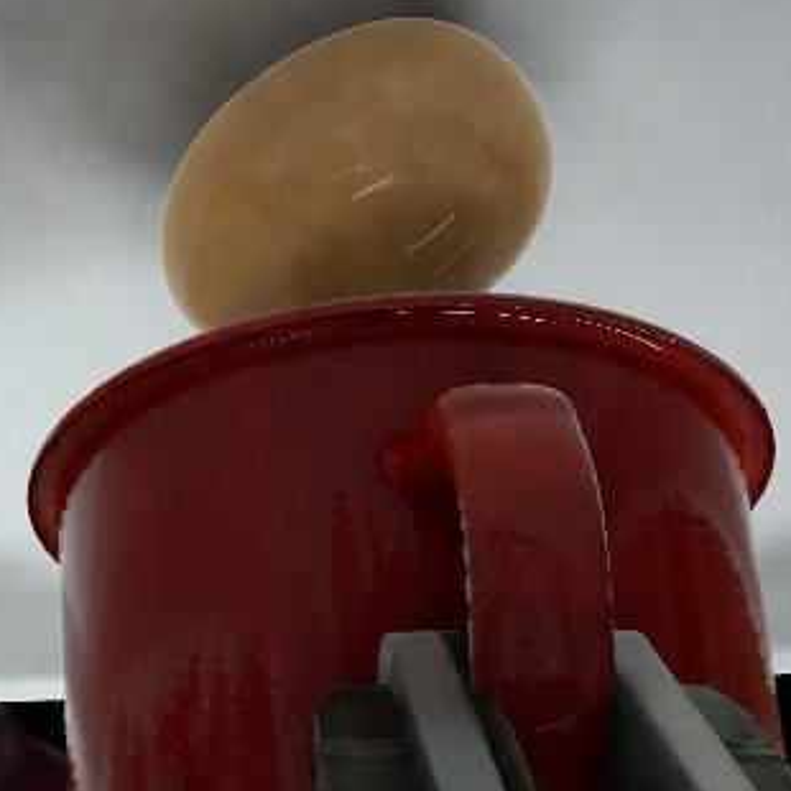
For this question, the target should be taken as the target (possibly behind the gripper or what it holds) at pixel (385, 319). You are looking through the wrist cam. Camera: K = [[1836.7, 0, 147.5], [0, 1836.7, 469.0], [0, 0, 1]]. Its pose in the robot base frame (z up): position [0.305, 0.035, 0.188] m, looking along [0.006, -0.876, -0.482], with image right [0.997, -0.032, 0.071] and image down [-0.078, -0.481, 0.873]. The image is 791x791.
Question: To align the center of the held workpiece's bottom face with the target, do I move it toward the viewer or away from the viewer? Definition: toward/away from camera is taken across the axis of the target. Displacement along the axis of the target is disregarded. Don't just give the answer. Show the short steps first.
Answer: Leading end at [389, 478], target at [385, 319]
Gap along the axis ≈ 29.9 mm
Pushed straight on, it lands at [359, 284]
Its miss has a component of 38.2 px toward the viewer
Scale that way ≈ 4.01 px/mm
Offset = 38.2 / 4.01 = 9.5 mm
So: away
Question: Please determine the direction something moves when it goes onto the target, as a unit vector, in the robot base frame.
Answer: [0.00, 0.00, -1.00]
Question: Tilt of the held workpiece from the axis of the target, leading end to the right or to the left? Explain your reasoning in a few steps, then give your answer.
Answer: Leading end at [389, 478]
10 mm back along its center line: [395, 550]
If it were straight, that would be at [400, 549]
The difference has a component of 4.5 px to the left
At about 8.12 px/mm, that's 4.5 / 8.12 = 0.6 mm
Its tail end leans asin(0.6 / 10) = 3° that way, so its leading end points to the right
So: right
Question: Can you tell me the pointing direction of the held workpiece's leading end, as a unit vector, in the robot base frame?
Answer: [0.05, 0.02, -1.00]
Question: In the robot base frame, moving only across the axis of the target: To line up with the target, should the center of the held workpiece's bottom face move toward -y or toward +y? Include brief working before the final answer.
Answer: Move to the right ≈ 2.7 mm, along [0.99, 0.16, 0.00]
Move away from the viewer ≈ 9.5 mm, along [0.16, -0.99, 0.00]
y: 2.7 × 0.16 + 9.5 × -0.99 = -9.0 mm
So: -y
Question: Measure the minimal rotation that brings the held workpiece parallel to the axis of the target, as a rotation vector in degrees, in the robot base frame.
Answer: [-1, 3, 0]
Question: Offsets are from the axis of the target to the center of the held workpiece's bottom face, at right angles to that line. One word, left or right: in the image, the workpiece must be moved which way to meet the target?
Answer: right
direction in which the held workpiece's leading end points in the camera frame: [-0.02, -0.89, 0.46]
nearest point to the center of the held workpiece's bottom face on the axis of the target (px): [415, 509]
